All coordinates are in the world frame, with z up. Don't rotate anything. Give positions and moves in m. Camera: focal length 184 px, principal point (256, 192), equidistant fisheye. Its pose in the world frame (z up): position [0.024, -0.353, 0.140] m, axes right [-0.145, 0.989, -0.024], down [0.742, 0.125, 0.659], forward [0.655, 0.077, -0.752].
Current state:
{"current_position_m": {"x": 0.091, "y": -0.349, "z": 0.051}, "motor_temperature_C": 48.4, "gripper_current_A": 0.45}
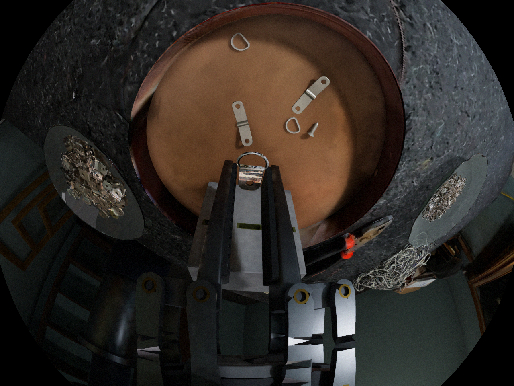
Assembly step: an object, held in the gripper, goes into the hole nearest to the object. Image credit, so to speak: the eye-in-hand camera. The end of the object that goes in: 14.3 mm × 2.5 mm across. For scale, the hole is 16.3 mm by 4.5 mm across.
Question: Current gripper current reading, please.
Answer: 0.45 A

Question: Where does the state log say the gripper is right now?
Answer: {"x": 0.091, "y": -0.349, "z": 0.051}
